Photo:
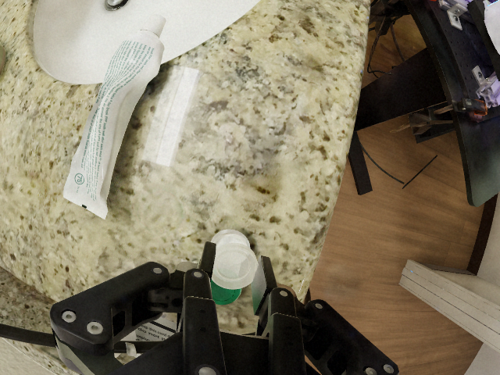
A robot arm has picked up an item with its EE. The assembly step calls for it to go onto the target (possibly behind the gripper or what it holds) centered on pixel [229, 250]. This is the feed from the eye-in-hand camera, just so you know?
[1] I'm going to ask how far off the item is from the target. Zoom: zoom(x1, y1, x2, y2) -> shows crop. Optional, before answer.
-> zoom(180, 200, 280, 300)
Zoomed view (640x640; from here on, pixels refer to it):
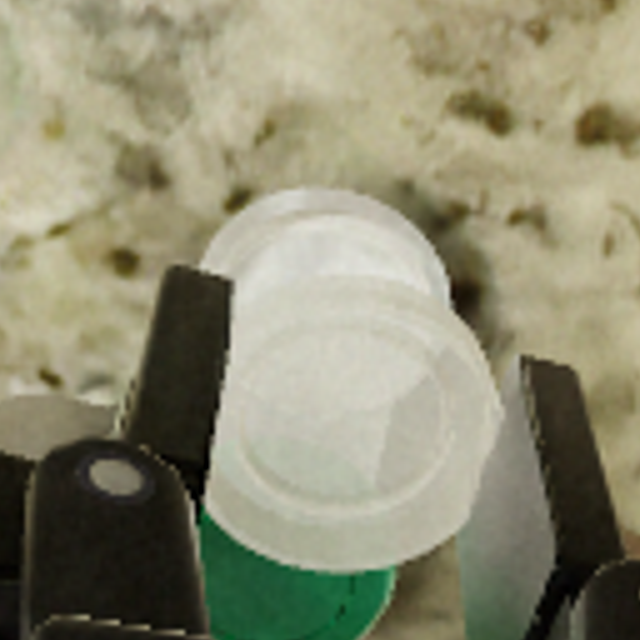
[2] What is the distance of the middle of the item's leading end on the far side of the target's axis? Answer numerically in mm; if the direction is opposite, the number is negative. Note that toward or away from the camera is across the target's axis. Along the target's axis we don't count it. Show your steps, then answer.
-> Leading end at (342, 406), target at (321, 324)
Gap along the axis ≈ 31.2 mm
Pushed straight on, it lands at (345, 317)
Its miss has a component of 8.6 px towards the camera
Scale that way ≈ 7.78 px/mm
Offset = 8.6 / 7.78 = 1.1 mm
Answer: -1.1
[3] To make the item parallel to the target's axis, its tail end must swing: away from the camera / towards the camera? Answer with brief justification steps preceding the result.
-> Leading end at (342, 406)
10 mm back along its center line: (343, 459)
If it were straight, that would be at (342, 442)
The difference has a component of 17.0 px away from the camera
At about 9.41 px/mm, that's 17.0 / 9.41 = 1.8 mm
Its tail end leans asin(1.8 / 10) = 10° that way, so its leading end points towards the camera
Answer: Towards
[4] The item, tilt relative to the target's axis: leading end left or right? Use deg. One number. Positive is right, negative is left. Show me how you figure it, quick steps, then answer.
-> Leading end at (342, 406)
10 mm back along its center line: (343, 459)
If it were straight, that would be at (342, 442)
The difference has a component of 2.6 px right
At about 10.36 px/mm, that's 2.6 / 10.36 = 0.3 mm
Its tail end leans asin(0.3 / 10) = 2° that way, so its leading end points left
Answer: -2
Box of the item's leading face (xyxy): [191, 271, 494, 529]
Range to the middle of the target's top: 19.5 cm
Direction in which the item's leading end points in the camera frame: [-0.07, -0.23, 0.97]
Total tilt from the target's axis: 11 degrees
